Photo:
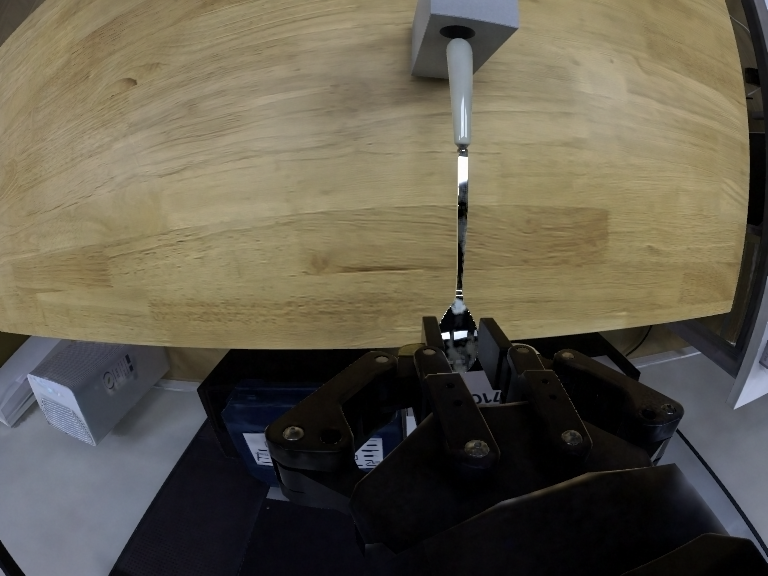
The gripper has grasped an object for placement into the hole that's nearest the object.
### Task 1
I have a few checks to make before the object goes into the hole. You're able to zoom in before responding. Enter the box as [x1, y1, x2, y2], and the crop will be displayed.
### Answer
[410, 10, 520, 120]
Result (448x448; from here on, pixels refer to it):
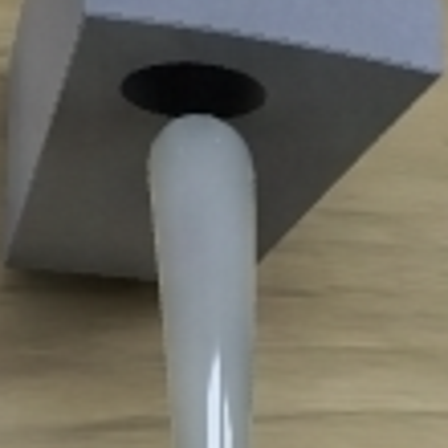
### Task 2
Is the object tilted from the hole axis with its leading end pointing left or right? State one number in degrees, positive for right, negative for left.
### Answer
-3
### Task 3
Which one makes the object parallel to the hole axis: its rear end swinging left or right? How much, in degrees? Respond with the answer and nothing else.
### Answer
3° left
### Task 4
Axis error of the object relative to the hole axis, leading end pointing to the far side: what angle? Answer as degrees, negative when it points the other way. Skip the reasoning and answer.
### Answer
6
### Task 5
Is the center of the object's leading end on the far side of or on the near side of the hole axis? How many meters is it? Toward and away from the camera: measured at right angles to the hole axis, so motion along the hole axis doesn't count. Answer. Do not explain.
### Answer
0.0017 m to the far side
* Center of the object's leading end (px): (198, 119)
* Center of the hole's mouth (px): (193, 92)
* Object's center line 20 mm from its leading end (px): (205, 248)
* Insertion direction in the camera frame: [0.04, -0.95, -0.32]
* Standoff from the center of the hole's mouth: 0.0035 m
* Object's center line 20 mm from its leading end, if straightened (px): (197, 253)
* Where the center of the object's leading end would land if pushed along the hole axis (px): (198, 97)
